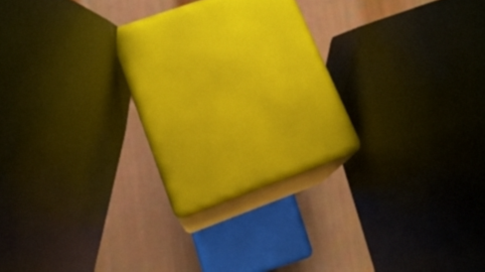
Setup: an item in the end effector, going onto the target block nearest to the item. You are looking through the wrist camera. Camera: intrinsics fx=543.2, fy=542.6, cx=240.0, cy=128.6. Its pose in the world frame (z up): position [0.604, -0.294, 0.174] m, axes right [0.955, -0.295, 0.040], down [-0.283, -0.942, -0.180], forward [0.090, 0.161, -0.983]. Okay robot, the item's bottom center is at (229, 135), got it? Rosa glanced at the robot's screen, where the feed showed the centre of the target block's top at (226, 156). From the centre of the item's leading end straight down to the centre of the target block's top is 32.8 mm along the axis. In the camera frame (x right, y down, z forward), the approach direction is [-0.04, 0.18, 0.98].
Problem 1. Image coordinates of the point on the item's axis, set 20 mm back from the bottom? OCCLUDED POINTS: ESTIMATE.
(231, 107)
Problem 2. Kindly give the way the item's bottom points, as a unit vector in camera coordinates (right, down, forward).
[-0.04, 0.26, 0.96]
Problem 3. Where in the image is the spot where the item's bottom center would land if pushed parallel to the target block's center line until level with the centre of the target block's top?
(226, 156)
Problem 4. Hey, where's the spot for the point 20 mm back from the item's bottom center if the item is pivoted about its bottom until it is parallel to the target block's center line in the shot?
(231, 116)
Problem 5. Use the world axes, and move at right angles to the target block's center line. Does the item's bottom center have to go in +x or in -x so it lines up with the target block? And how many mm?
0 mm
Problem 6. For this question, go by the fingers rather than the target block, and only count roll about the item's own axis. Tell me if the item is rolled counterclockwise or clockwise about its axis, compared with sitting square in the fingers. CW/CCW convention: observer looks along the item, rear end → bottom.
counterclockwise
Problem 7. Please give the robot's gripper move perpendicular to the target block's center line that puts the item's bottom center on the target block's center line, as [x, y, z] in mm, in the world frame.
[-0.2, -0.2, 0.0]
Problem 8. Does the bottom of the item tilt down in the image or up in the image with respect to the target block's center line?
down
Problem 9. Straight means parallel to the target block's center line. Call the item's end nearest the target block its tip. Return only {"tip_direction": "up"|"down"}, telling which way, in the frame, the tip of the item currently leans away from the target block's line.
{"tip_direction": "down"}
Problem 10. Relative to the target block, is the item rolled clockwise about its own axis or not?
no
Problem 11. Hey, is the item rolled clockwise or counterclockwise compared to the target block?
counterclockwise
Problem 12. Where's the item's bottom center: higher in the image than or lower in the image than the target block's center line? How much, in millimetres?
0 mm
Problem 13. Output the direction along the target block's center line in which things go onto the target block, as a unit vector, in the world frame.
[0.00, 0.00, -1.00]
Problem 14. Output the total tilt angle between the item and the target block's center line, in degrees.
5
